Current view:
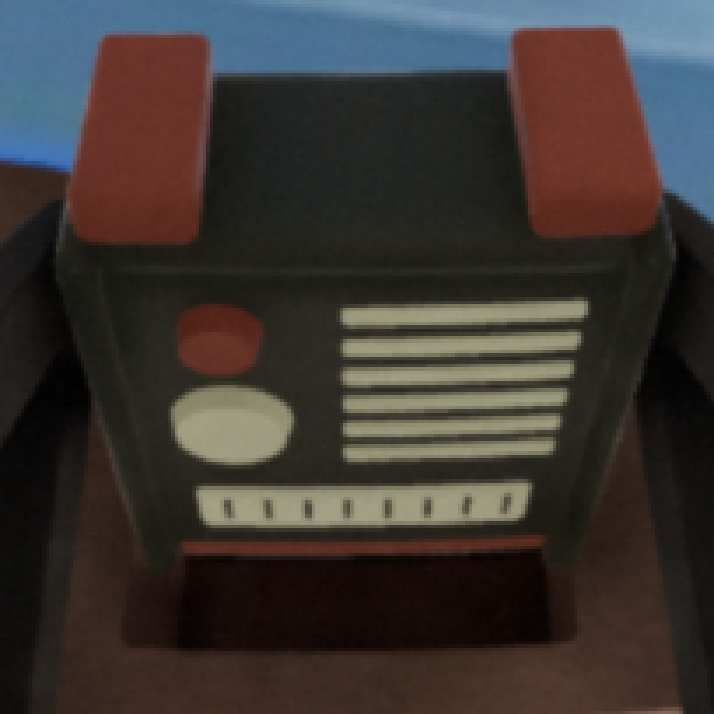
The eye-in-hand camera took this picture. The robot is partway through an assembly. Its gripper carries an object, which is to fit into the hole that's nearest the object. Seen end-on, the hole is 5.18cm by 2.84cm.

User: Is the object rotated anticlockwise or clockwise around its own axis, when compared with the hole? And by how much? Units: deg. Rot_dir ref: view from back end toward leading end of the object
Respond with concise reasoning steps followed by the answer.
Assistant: Across its leading end, its midline runs from [158, 488] to [562, 481]
Matched to the hole, that would run from [159, 483] to [563, 485]
So it's rolled about 1° anticlockwise
Answer: 1° anticlockwise
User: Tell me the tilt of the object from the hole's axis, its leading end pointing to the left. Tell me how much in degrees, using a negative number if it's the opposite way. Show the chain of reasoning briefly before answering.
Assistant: Leading end at [361, 489]
50 mm back along its center line: [363, 219]
If it were straight, that would be at [329, 193]
The difference has a component of 30.1 px to the right
At about 11.22 px/mm, that's 30.1 / 11.22 = 2.7 mm
Its back end leans asin(2.7 / 50) = 3° that way, so its leading end points to the left
Answer: +3
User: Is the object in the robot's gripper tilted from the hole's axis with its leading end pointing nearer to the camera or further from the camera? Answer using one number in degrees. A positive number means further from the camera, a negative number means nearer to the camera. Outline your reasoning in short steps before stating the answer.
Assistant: If it were straight, the object would be seen about 32° from end-on
It's seen about 28° from end-on
Its back end leans 32 - 28 = 4° nearer to the camera, so its leading end points further from the camera
Answer: +4
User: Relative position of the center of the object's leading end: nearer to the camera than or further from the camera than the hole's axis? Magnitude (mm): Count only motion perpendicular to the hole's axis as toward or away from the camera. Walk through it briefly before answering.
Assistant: Leading end at [361, 489], hole at [348, 546]
Gap along the axis ≈ 4.0 mm
Pushed straight in, it lands at [363, 506]
Its miss has a component of 38.0 px further from the camera
Scale that way ≈ 6.94 px/mm
Offset = 38.0 / 6.94 = 5.5 mm
Answer: 5.5 mm further
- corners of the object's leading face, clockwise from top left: [166, 403], [550, 396], [574, 572], [150, 579]
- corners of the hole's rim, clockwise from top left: [148, 450], [557, 440], [579, 640], [119, 646]
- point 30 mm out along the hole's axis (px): [329, 401]
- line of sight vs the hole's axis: 30°
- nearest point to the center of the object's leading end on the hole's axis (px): [346, 529]
